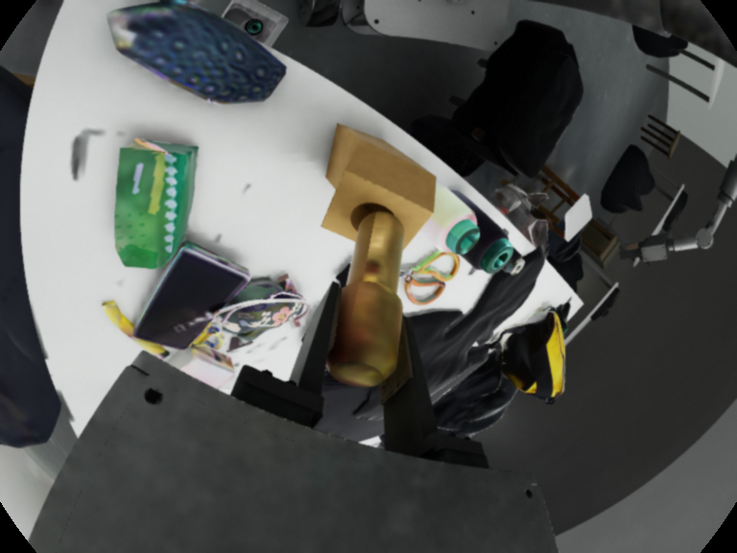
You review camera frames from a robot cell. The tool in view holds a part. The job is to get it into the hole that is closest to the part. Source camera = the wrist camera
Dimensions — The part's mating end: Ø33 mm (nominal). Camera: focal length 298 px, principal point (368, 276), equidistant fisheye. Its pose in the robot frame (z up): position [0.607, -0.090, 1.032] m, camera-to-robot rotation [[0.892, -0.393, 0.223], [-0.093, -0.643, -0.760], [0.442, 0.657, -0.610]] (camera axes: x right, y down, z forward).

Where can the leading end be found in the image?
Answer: (381, 230)

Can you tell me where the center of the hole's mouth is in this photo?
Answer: (373, 221)

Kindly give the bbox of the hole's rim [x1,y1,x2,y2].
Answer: [350, 202, 397, 239]

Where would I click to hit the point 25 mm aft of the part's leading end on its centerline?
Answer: (378, 251)

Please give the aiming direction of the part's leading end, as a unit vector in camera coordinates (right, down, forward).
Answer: [0.13, -0.68, 0.72]

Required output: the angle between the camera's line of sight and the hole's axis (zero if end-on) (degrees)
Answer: 43

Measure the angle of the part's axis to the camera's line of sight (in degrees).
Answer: 35

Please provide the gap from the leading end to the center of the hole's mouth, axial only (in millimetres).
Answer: 3.3

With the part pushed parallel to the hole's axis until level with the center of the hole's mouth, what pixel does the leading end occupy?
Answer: (382, 227)

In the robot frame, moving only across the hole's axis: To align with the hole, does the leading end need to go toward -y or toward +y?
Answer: +y

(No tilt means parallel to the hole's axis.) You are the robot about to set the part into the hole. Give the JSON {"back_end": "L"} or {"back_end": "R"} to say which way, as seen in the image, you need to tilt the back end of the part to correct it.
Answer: {"back_end": "L"}

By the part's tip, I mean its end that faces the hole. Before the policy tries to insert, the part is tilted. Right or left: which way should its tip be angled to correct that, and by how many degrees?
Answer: Right, 3 degrees

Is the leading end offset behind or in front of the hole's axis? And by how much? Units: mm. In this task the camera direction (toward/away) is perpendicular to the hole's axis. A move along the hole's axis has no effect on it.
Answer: 2.6 mm behind

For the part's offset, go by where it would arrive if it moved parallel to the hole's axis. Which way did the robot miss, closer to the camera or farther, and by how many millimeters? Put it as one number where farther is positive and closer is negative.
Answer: +2.6 mm

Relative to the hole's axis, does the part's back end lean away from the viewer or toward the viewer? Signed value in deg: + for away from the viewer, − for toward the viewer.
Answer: -9

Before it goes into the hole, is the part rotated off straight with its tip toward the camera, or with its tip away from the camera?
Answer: It's rotated with its tip away from the camera.

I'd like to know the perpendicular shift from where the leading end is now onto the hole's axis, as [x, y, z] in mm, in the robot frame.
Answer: [-5.1, 4.6, -3.9]

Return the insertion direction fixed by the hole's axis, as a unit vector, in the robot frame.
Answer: [0.62, 0.02, -0.78]

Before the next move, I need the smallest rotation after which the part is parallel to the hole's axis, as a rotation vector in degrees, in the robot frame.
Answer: [6, -5, 5]
